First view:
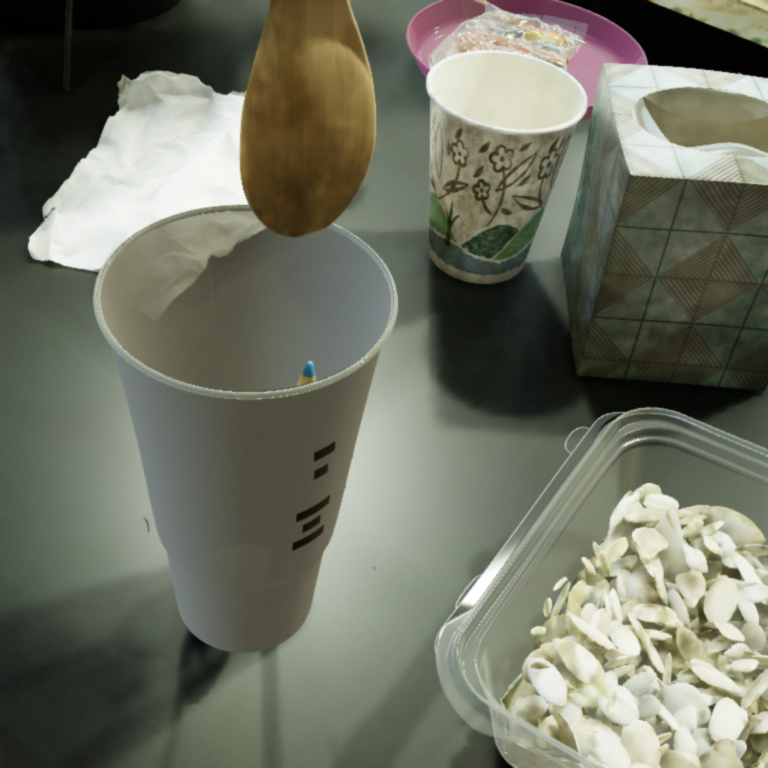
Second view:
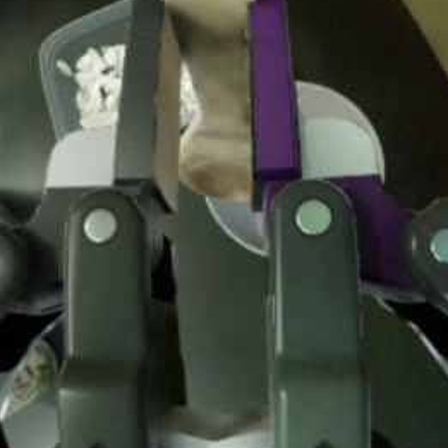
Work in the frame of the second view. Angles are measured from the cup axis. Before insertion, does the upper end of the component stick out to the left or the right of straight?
right
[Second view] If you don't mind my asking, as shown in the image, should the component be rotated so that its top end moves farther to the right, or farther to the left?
Its top end should move 4° farther to the left.
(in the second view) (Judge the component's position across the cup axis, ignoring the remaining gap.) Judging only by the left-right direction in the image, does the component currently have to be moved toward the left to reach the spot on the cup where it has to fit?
No
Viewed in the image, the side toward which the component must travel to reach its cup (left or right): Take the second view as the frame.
Right
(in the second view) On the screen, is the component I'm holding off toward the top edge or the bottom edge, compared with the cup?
bottom
